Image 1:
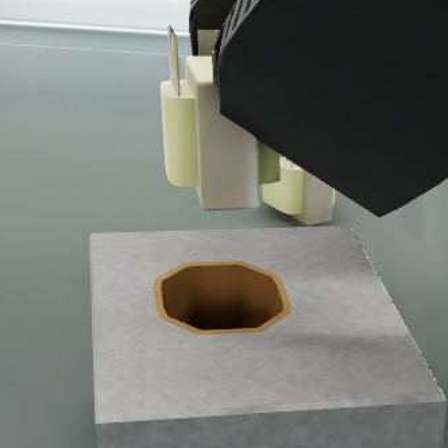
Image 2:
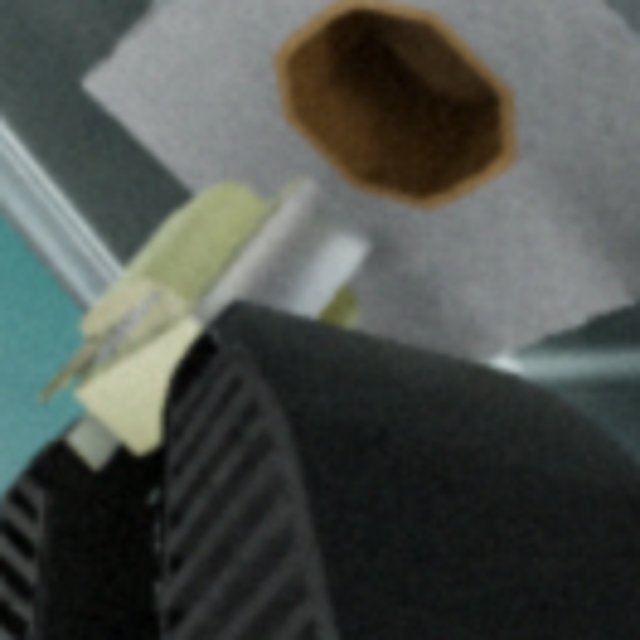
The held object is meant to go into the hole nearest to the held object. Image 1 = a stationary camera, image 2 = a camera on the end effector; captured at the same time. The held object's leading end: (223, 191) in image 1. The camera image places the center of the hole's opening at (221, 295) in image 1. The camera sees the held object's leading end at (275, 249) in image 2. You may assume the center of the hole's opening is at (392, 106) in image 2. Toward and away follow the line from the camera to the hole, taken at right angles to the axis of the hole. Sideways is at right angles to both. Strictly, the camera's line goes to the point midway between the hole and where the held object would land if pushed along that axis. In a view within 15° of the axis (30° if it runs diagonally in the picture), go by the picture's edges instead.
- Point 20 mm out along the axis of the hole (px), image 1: (219, 144)
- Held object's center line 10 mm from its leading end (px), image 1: (219, 107)
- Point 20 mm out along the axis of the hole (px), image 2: (239, 295)
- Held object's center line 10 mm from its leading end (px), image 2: (198, 346)
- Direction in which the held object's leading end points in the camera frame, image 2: [0.51, -0.66, 0.55]
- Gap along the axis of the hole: 14.6 mm
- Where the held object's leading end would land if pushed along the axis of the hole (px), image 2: (383, 115)
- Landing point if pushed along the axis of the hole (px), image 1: (224, 300)

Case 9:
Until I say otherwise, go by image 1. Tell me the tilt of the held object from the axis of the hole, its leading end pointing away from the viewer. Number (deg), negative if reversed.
-5

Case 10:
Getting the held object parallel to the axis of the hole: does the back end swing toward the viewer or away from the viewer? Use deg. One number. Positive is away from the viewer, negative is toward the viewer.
-5

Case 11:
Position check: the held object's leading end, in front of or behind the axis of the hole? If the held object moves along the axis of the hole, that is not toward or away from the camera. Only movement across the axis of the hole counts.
In front
